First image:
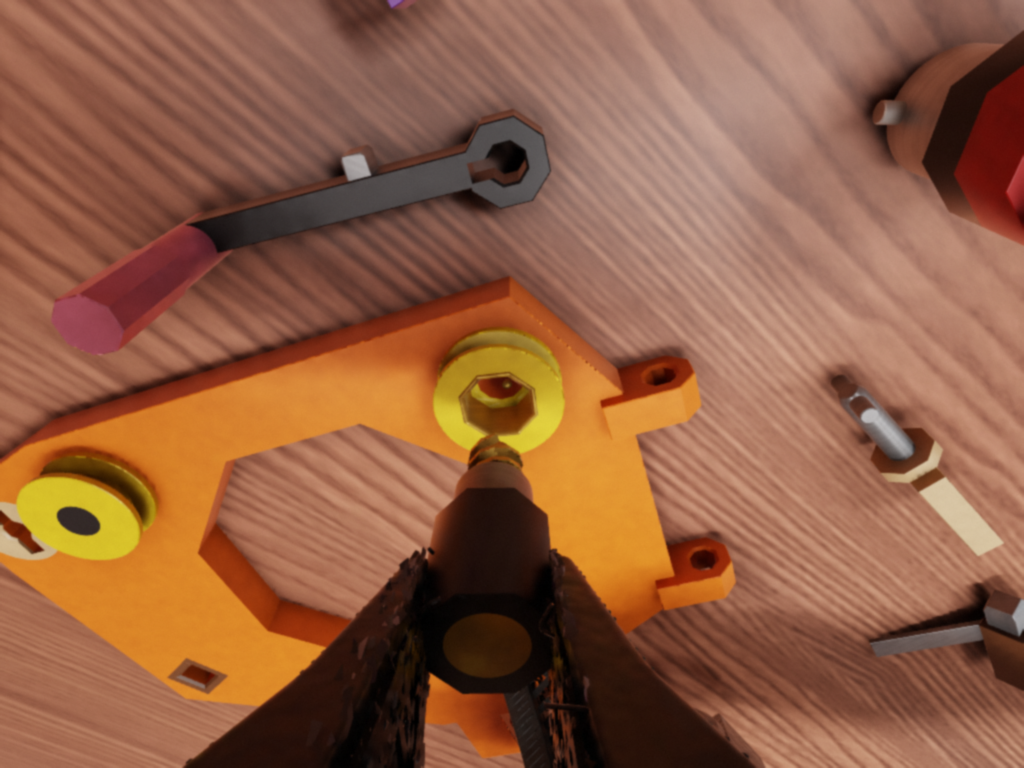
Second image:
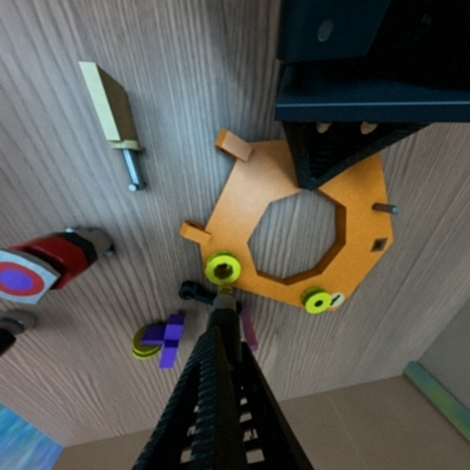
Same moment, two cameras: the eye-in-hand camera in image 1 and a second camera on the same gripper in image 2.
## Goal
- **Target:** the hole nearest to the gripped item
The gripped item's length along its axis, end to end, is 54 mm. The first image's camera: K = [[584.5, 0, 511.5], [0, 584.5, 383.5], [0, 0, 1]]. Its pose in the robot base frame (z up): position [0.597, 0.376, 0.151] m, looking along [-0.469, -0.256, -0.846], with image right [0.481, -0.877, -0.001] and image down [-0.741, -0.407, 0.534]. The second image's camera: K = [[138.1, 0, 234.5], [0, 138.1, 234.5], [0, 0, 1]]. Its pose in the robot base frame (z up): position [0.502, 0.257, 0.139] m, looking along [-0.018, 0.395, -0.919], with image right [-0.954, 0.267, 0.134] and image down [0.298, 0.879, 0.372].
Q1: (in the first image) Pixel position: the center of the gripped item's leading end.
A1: [495, 455]
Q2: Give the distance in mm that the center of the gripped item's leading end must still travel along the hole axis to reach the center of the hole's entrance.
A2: 19 mm
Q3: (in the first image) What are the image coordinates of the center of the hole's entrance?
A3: [498, 406]
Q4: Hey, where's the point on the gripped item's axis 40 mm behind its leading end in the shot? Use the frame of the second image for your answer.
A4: [223, 338]
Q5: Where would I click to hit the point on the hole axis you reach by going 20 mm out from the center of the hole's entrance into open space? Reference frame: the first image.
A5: [496, 456]
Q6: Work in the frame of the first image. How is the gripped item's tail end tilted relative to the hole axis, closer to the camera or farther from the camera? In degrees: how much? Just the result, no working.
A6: Closer, 8°
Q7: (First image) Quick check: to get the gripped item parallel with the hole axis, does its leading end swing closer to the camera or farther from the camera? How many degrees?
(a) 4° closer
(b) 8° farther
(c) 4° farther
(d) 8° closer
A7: d
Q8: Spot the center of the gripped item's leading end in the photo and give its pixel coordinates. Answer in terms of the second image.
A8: [225, 285]
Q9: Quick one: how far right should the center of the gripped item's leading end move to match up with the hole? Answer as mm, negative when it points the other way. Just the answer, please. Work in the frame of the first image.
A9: 0
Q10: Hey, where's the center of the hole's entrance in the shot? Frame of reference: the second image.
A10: [223, 271]
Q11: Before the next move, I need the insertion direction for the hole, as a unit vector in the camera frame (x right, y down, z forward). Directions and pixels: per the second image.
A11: [-0.13, -0.37, 0.92]
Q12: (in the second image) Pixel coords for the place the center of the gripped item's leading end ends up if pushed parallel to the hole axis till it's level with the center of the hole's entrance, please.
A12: [223, 271]
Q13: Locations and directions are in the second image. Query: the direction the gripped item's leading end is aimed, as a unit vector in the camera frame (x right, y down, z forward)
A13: [-0.03, -0.46, 0.89]
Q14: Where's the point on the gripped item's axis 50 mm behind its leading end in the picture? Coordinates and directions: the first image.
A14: [488, 627]
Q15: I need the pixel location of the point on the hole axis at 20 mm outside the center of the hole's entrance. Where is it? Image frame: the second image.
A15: [224, 286]
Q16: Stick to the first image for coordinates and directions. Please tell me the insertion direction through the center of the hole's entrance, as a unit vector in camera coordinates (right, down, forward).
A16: [0.00, -0.53, 0.85]
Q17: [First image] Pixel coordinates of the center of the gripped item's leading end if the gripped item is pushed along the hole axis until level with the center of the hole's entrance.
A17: [497, 407]
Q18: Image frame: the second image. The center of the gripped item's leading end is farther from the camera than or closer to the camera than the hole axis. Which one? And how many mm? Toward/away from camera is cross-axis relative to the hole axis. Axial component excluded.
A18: 0 mm
